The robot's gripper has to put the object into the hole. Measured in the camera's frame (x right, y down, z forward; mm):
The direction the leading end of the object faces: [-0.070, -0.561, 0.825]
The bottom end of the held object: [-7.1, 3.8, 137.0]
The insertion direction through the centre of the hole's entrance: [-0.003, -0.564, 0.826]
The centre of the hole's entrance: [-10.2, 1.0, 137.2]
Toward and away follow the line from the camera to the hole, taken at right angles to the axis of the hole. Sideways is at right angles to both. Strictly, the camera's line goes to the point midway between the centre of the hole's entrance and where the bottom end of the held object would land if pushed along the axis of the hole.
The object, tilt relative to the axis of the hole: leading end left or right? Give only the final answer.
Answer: Left

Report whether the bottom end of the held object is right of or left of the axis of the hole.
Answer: Right

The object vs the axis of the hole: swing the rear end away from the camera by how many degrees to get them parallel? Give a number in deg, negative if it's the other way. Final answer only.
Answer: 0

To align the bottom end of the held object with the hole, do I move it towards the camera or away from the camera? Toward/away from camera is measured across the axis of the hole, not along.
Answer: Towards
